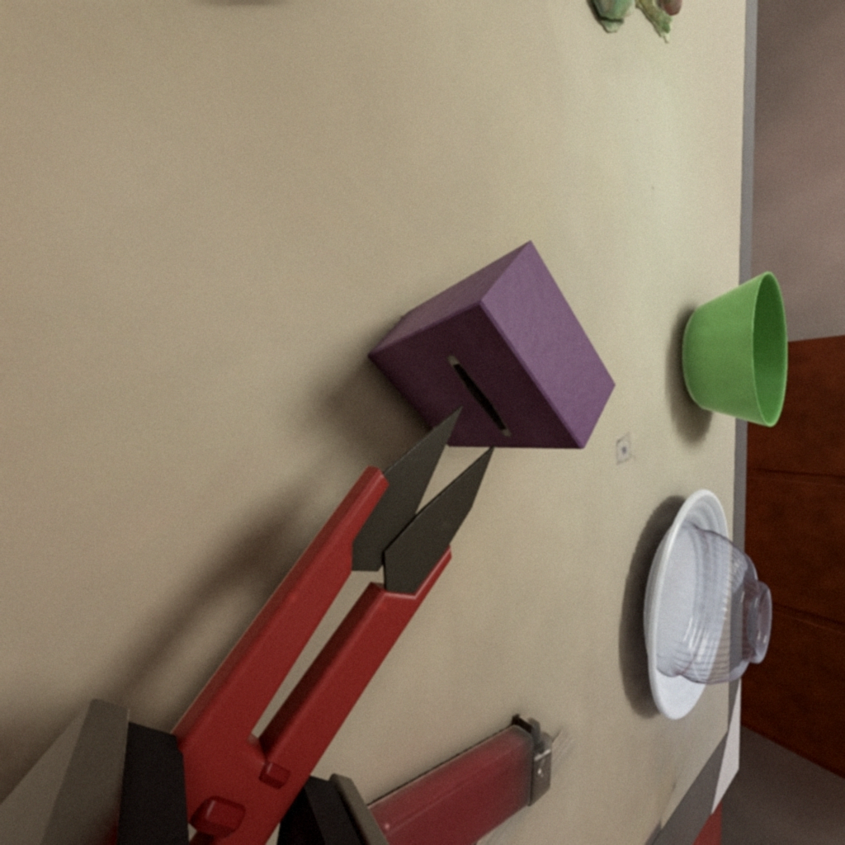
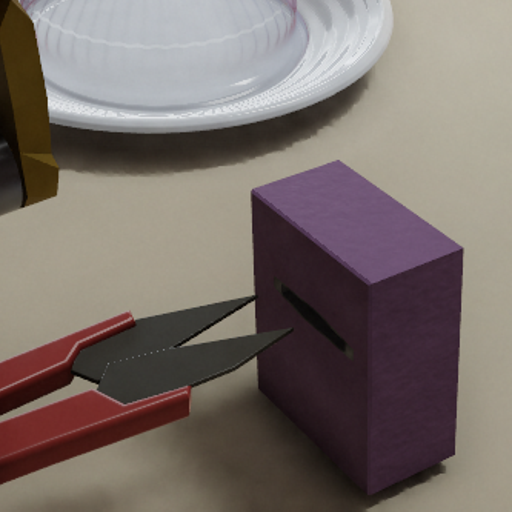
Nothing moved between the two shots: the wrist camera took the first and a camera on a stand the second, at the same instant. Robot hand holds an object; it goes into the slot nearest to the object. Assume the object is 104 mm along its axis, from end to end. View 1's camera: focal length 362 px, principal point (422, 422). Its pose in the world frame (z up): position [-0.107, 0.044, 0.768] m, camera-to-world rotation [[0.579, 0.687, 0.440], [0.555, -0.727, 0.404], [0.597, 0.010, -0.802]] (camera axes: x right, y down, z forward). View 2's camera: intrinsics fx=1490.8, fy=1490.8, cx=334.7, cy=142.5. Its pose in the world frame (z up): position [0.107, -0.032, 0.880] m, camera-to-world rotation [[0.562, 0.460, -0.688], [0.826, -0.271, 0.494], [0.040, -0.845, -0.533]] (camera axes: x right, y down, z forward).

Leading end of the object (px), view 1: (478, 425)
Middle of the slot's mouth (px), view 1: (481, 398)
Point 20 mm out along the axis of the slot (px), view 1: (433, 466)
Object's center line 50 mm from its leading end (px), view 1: (316, 660)
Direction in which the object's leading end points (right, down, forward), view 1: [0.56, -0.72, 0.41]
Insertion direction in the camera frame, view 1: [0.56, -0.73, 0.40]
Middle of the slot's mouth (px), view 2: (312, 316)
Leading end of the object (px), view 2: (275, 312)
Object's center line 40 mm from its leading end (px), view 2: (66, 391)
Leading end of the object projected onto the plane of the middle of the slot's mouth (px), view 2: (314, 297)
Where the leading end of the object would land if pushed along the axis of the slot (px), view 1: (497, 398)
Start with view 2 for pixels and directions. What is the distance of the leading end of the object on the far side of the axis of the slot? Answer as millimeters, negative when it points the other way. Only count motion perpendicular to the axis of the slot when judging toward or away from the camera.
-3.4
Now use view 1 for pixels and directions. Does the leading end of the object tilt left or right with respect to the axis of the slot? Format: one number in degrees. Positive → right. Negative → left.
1
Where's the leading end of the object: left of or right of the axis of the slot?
Right
